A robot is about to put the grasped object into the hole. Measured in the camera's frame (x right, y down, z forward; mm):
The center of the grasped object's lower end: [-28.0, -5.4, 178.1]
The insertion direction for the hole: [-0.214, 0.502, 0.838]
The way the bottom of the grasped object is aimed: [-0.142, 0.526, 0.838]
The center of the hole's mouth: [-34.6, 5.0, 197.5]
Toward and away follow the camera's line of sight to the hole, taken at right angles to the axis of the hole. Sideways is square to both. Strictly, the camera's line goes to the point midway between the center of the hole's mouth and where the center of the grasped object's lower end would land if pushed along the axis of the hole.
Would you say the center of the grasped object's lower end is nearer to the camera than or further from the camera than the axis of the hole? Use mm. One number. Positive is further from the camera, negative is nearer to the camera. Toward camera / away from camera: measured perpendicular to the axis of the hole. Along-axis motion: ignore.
-1
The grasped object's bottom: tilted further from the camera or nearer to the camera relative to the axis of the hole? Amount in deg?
Nearer, 1 deg
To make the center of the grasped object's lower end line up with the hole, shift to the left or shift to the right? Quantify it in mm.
Left, 2 mm
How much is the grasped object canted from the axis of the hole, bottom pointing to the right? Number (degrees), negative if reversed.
4
